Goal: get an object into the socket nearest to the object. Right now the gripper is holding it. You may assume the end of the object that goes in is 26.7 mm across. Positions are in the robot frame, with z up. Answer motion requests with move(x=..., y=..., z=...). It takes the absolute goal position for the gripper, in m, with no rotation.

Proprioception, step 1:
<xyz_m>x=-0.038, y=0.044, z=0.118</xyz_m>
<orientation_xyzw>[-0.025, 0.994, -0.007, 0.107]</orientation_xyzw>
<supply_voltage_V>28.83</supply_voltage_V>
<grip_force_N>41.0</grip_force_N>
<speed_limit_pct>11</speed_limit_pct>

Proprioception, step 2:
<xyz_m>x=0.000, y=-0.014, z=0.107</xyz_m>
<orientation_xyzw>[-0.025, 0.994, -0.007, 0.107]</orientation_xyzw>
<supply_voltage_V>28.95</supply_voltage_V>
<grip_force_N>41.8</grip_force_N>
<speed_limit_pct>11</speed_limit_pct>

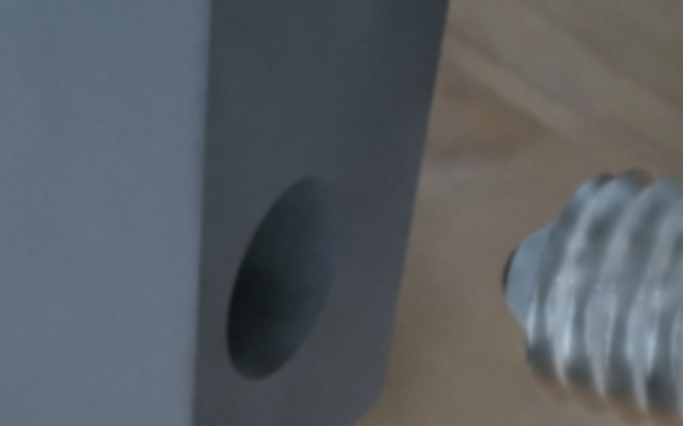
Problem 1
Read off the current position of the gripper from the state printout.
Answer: x=0.000, y=-0.014, z=0.107
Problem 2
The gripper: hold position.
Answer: move(x=0.000, y=-0.014, z=0.107)
